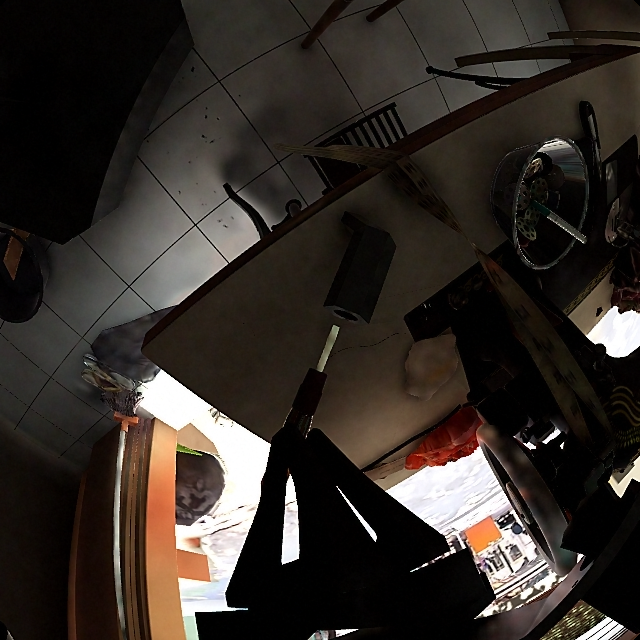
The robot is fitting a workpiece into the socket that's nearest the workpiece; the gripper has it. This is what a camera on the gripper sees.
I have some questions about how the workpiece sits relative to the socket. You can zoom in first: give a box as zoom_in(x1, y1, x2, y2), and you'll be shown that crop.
zoom_in(280, 280, 410, 410)
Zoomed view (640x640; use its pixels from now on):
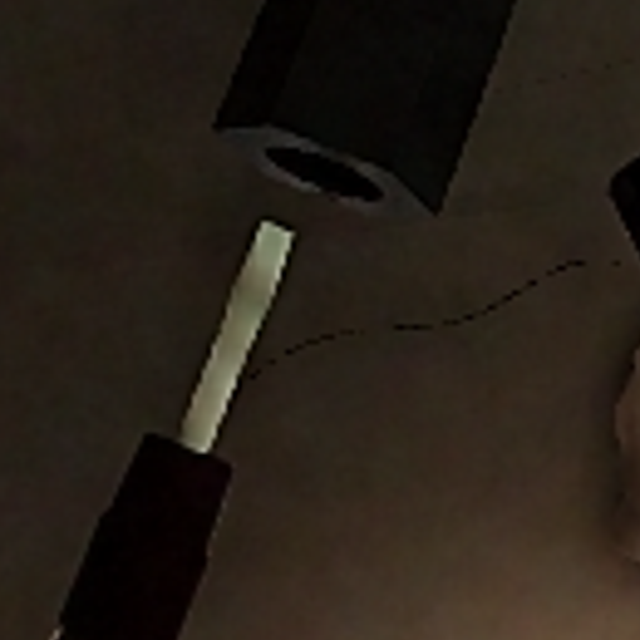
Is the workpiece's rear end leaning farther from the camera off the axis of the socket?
Yes
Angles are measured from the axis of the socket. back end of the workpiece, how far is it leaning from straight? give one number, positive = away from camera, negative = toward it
+4°
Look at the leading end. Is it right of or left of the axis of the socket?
Left
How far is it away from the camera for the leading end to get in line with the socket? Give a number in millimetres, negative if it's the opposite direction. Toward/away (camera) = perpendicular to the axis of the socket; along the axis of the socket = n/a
1.8
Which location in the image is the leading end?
(278, 227)
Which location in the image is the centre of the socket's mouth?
(323, 173)
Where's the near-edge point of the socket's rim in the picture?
(330, 159)
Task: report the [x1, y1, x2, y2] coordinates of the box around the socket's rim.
[264, 145, 384, 200]
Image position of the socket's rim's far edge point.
(318, 186)
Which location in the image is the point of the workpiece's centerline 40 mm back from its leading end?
(120, 625)
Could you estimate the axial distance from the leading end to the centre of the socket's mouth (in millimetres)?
6.8 mm
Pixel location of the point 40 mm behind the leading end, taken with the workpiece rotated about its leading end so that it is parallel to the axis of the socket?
(116, 628)
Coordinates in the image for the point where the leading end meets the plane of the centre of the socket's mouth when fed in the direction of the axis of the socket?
(305, 161)
